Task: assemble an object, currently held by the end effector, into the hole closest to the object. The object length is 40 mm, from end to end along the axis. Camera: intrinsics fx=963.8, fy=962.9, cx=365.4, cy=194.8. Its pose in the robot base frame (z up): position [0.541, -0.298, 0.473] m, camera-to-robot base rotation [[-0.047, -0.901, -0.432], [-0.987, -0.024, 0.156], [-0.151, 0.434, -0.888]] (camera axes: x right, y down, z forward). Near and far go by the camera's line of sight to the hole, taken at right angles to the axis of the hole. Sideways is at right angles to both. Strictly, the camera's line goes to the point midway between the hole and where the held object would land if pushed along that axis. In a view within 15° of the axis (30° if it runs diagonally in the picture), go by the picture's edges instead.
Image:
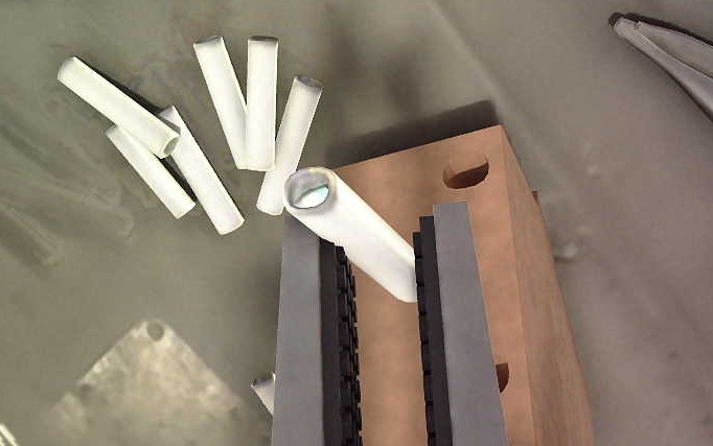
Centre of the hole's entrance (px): (481, 375)
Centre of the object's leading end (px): (416, 283)
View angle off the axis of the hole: 32°
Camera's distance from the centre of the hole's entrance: 18.8 cm
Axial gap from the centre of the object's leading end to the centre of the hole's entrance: 40 mm
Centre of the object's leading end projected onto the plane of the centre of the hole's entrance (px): (489, 392)
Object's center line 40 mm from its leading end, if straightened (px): (308, 123)
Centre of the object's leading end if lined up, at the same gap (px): (408, 265)

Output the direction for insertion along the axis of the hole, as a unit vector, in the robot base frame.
[-0.85, -0.28, -0.44]

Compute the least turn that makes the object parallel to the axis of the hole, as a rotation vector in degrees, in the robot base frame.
[-4, 14, 0]

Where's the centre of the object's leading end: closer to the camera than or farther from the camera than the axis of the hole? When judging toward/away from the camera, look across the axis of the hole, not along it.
Closer

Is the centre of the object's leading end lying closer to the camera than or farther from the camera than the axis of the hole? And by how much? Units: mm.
Closer, 4 mm

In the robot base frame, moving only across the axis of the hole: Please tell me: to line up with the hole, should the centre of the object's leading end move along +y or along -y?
+y

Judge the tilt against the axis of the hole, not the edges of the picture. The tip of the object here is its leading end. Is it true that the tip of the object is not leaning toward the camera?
Yes
